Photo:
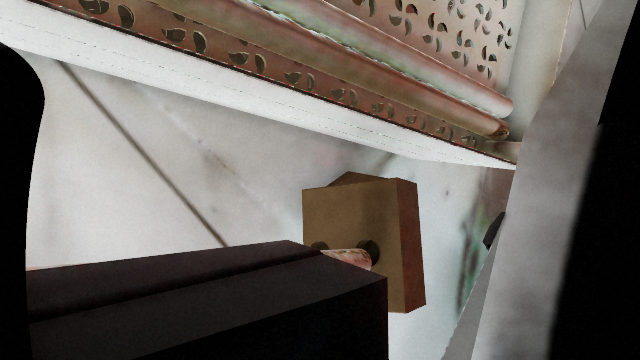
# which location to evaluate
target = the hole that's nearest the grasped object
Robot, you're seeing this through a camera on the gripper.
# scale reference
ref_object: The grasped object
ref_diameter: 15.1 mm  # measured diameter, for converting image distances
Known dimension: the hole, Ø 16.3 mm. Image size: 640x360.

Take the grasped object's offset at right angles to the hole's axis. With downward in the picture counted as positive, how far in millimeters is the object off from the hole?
+4.8 mm
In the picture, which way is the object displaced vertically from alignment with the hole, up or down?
Down
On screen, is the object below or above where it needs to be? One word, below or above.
below
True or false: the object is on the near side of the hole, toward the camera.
True
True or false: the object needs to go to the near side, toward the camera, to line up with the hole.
False
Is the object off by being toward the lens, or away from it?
Toward the lens, 1.7 mm.
